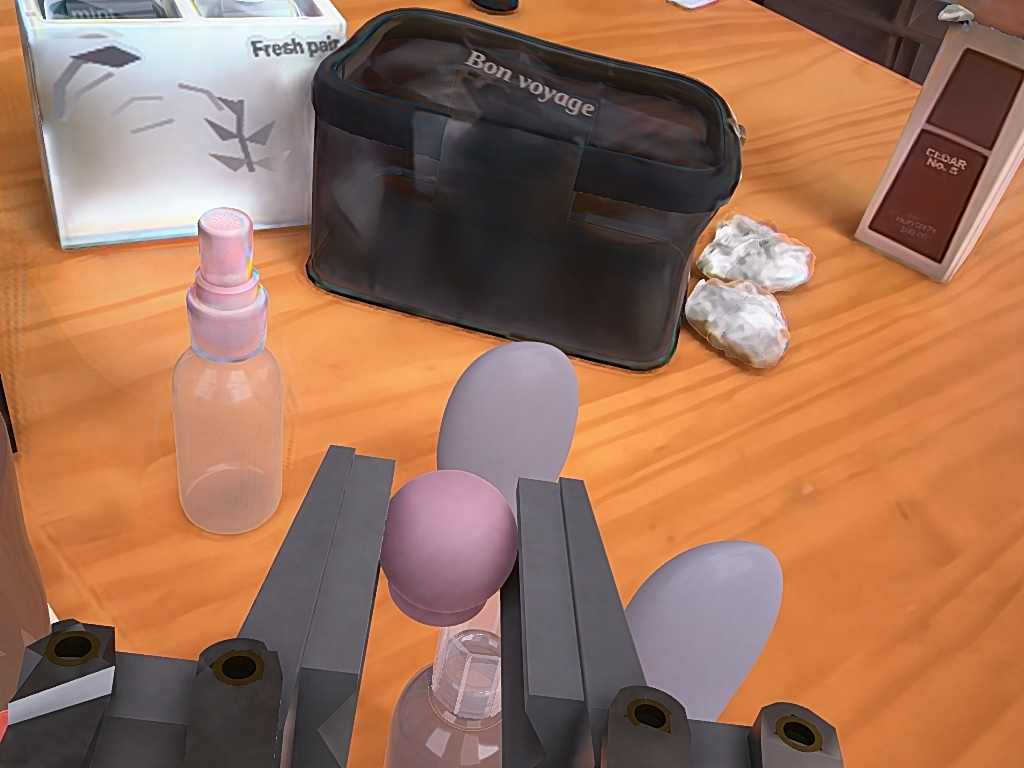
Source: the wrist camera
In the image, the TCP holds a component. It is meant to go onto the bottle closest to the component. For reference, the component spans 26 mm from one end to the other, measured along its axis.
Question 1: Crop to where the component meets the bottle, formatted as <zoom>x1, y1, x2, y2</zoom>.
<zoom>260, 370, 640, 750</zoom>
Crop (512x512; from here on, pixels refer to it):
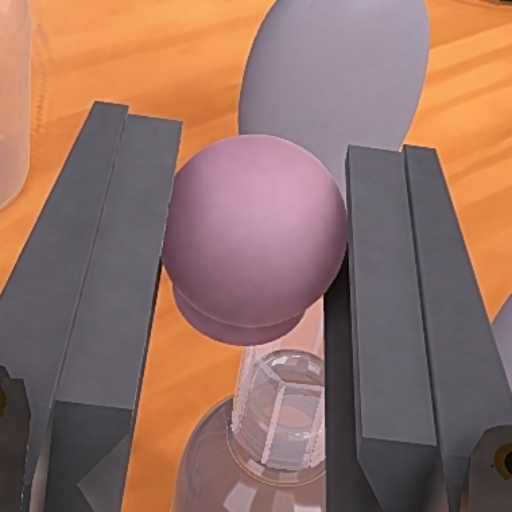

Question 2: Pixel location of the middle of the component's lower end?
[241, 288]

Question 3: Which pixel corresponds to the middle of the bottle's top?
[306, 341]

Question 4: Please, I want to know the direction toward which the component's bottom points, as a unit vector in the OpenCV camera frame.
[-0.17, 0.74, 0.65]

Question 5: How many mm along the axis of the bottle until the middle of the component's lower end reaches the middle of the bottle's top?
14 mm

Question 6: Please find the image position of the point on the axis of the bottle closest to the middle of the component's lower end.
[320, 284]

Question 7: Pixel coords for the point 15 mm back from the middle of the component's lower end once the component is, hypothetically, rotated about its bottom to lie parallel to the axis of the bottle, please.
[254, 218]

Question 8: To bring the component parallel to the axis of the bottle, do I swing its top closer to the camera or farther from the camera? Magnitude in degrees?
1° farther

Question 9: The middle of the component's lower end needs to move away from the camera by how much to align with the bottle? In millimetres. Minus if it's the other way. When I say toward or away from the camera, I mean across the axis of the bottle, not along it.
+4
